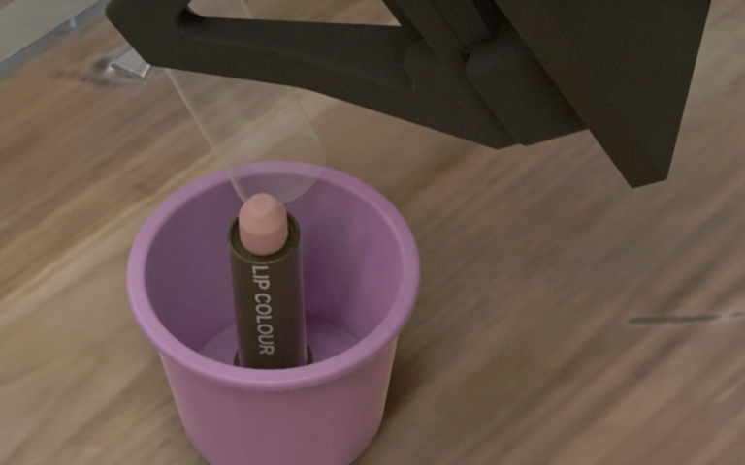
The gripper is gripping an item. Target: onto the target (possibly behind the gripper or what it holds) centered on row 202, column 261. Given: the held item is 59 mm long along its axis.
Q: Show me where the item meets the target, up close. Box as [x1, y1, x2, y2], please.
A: [130, 30, 380, 280]
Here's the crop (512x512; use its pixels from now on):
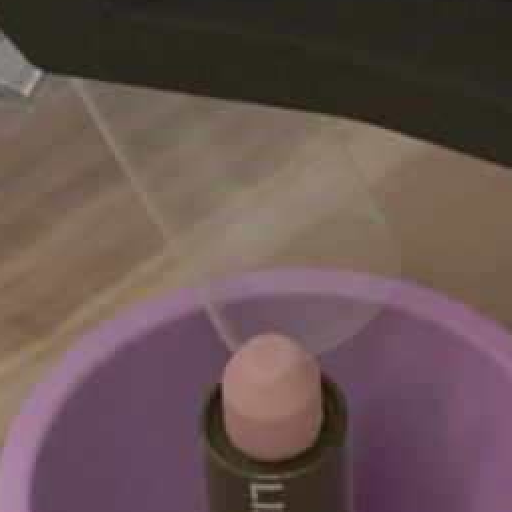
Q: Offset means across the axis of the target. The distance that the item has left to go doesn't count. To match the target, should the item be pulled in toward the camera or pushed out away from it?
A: Pushed out
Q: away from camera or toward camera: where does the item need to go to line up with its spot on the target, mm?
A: away from camera, 3.9 mm
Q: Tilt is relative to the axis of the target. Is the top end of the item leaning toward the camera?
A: No
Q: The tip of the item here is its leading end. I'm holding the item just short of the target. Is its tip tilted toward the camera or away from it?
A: Toward the camera.
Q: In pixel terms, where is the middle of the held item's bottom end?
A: (310, 289)
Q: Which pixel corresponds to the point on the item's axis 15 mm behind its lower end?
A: (247, 176)
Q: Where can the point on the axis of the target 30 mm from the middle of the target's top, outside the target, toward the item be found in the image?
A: (253, 139)
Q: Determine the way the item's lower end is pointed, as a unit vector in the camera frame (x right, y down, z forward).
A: [0.36, 0.68, 0.64]
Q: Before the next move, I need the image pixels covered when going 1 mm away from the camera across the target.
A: 7.5
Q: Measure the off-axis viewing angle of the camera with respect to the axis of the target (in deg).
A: 42
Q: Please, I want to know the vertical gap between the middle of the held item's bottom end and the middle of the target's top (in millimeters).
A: 13.2
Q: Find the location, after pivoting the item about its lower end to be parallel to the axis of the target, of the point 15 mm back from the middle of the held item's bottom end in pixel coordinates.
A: (303, 179)
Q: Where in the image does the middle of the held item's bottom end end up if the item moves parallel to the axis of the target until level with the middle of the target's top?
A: (315, 380)
